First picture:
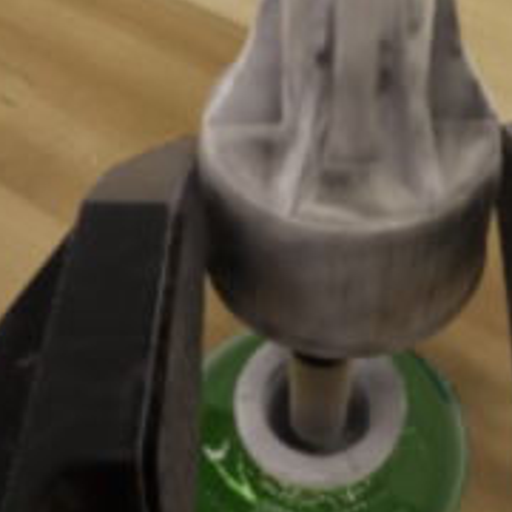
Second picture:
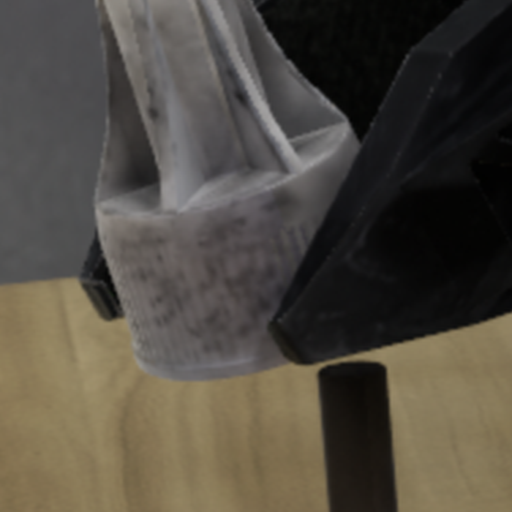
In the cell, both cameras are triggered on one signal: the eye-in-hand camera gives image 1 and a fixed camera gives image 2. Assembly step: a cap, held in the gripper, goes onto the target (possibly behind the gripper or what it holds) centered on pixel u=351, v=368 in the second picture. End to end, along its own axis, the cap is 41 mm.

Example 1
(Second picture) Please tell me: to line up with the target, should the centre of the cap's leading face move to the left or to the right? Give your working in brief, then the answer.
Bottom at (271, 318), target at (351, 368)
Gap along the axis ≈ 6.4 mm
Pushed straight on, it lands at (277, 380)
Its miss has a component of 75.5 px to the left
Scale that way ≈ 10.11 px/mm
Offset = 75.5 / 10.11 = 7.5 mm
Answer: Right
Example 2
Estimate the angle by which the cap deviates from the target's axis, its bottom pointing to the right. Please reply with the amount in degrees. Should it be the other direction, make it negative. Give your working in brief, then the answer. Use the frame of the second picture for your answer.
Bottom at (271, 318)
30 mm back along its center line: (181, 40)
If it were straight, that would be at (243, 19)
The difference has a component of 62.2 px to the left
At about 10.35 px/mm, that's 62.2 / 10.35 = 6.0 mm
Its rear end leans asin(6.0 / 30) = 12° that way, so its bottom points to the right
Answer: 12
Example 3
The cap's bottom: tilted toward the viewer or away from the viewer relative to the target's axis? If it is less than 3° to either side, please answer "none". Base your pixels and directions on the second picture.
Away
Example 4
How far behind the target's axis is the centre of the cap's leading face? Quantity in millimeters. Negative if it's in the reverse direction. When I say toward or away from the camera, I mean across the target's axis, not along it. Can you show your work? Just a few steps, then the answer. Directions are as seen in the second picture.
The second picture: bottom at (271, 318), target at (351, 368)
The first picture: bottom at (344, 240), target at (322, 335)
Let g be the gap along the axis, d the offset away from the second picture's camera, and s the offset to the right in the second picture
s ≈ -7.5 mm
In the second picture it looks 5.6 mm out along the axis: 0.97 g + 0.24 d = 5.6
In the first picture it looks 1.7 mm across the axis (right is positive): 0.86 d - 0.51 s = 1.7
Solving: g = 6.4 mm, d = -2.5 mm
Answer: -2.5
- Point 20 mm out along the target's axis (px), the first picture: (326, 253)
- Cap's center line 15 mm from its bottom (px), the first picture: (351, 133)
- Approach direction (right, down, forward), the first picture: [0.06, 0.59, 0.80]
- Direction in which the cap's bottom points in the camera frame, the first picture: [0.04, 0.77, 0.64]
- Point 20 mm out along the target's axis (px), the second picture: (334, 172)
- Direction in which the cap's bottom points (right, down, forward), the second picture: [0.32, 0.90, 0.30]
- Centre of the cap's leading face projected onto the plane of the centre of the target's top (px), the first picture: (342, 267)
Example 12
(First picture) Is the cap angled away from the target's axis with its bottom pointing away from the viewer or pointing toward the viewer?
Toward
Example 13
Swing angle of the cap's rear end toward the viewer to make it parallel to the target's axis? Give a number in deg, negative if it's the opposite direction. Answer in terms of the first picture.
14
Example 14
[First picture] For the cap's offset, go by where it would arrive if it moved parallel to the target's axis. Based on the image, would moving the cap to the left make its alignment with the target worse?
No
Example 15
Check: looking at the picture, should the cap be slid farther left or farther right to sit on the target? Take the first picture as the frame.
Farther left
